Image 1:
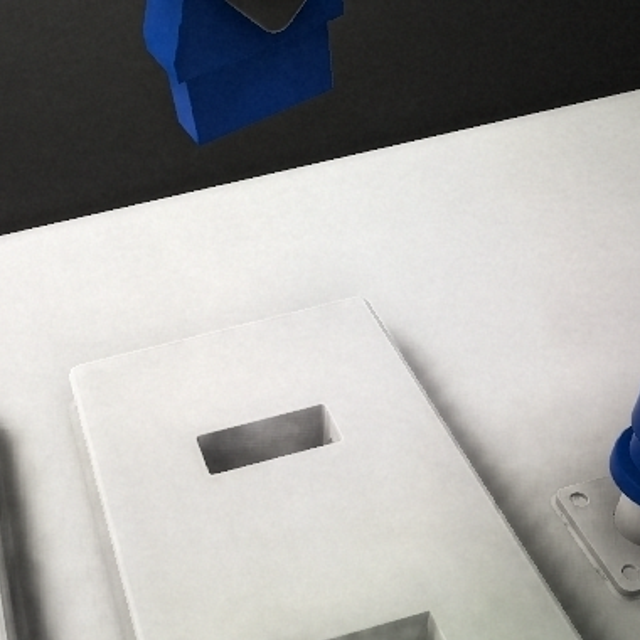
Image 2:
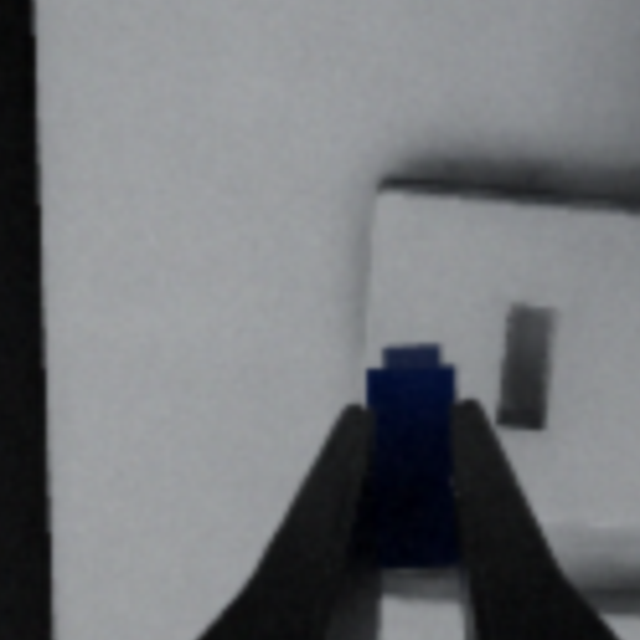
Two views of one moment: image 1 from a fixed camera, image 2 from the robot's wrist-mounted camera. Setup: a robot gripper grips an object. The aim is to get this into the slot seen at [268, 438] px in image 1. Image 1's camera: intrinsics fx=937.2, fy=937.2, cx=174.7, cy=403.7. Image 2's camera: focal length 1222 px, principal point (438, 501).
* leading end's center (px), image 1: (255, 105)
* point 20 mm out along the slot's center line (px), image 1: (265, 334)
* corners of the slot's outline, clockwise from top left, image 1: (195, 436), (324, 402), (343, 439), (210, 475)
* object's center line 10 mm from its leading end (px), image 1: (243, 28)
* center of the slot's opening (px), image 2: (527, 368)
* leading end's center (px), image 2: (416, 416)
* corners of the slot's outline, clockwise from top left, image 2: (510, 302), (560, 307), (544, 431), (495, 426)
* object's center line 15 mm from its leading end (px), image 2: (416, 475)
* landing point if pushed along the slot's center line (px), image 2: (423, 328)
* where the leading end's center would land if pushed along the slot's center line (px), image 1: (264, 355)
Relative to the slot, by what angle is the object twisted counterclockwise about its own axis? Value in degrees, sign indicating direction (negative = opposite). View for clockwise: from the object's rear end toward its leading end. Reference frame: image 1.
8
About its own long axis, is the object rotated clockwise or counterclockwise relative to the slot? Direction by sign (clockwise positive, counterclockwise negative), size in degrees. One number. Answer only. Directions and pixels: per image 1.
-8
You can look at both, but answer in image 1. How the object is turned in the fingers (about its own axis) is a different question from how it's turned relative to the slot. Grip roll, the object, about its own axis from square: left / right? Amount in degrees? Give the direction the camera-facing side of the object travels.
0 degrees
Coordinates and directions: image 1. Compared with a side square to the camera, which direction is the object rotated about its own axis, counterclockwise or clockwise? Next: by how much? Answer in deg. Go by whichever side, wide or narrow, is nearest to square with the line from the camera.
21 degrees counterclockwise
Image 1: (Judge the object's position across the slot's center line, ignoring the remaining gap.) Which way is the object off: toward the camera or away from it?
Away from the camera, 16.9 mm.
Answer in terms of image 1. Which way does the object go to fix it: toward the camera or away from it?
Toward the camera, 16.9 mm.
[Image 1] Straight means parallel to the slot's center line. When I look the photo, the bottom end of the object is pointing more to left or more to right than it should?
right
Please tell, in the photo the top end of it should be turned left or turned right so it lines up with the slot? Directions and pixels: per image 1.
right
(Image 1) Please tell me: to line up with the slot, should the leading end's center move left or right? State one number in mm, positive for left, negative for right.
-0.3
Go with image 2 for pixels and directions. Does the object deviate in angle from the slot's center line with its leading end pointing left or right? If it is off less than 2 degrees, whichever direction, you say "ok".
ok
